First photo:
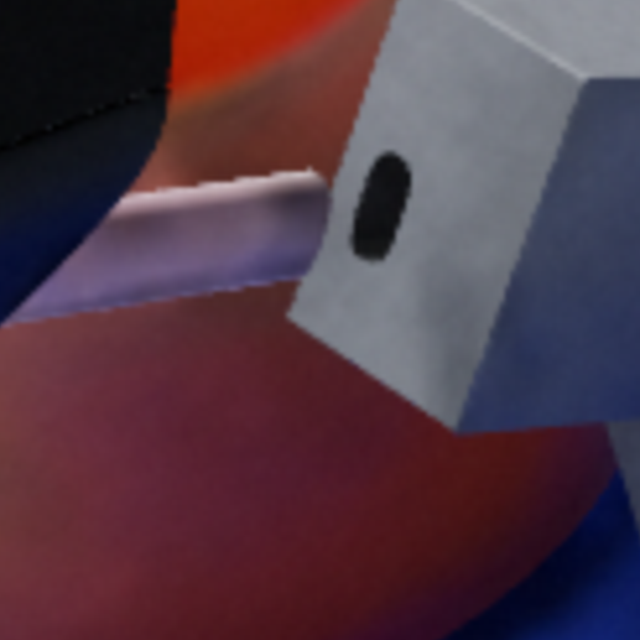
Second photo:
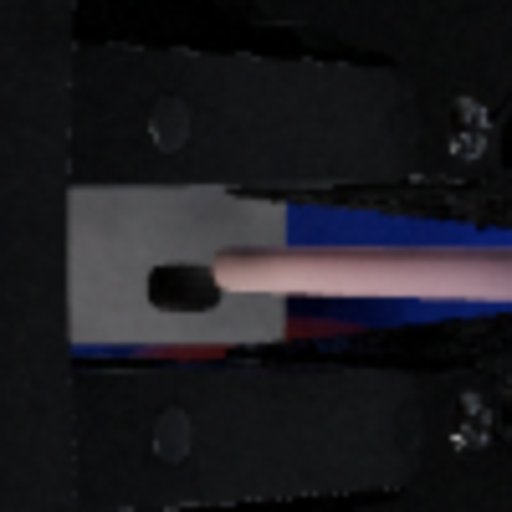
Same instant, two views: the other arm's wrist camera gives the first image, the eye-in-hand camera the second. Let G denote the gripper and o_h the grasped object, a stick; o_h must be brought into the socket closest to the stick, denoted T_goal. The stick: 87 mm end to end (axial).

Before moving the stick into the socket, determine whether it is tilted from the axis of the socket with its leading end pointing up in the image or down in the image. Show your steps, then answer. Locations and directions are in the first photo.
Leading end at (314, 223)
30 mm back along its center line: (125, 251)
If it were straight, that would be at (124, 231)
The difference has a component of 19.8 px down in the image
At about 9.6 px/mm, that's 19.8 / 9.6 = 2.1 mm
Its tail end leans asin(2.1 / 30) = 4° that way, so its leading end points up in the image
=> up

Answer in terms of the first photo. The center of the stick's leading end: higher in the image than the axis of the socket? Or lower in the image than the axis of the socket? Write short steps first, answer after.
Leading end at (314, 223), socket at (380, 208)
Gap along the axis ≈ 14.6 mm
Pushed straight in, it lands at (401, 219)
Its miss has a component of 11.5 px down in the image
Scale that way ≈ 9.1 px/mm
Offset = 11.5 / 9.1 = 1.3 mm
=> lower

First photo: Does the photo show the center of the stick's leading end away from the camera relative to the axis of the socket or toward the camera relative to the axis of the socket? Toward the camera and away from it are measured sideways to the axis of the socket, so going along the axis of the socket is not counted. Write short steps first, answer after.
The first photo: leading end at (314, 223), socket at (380, 208)
The second photo: leading end at (240, 268), socket at (185, 288)
Let g be the gap along the axis, d the offset away from the first photo's camera, and s the offset downward in the first photo
s ≈ 1.3 mm
In the first photo it looks 7.4 mm out along the axis: 0.66 g + 0.75 d = 7.4
In the second photo it looks -3.2 mm across the axis (down is positive): 0.85 d - 0.52 s = -3.2
Solving: g = 14.6 mm, d = -3.0 mm
=> toward

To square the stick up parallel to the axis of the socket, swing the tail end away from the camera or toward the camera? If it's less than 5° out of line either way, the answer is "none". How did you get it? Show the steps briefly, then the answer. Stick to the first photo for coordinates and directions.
If it were straight, the stick would be seen about 42° from end-on
It's seen about 42° from end-on
Its tail end leans 42 - 42 = 0°
=> none
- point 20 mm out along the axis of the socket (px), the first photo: (260, 213)
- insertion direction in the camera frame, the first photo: [0.71, -0.17, 0.69]
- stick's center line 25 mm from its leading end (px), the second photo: (362, 271)
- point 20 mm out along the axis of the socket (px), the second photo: (264, 296)
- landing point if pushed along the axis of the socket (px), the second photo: (183, 263)

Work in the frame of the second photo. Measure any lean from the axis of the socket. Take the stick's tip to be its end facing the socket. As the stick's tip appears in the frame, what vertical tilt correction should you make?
Tip tilted up
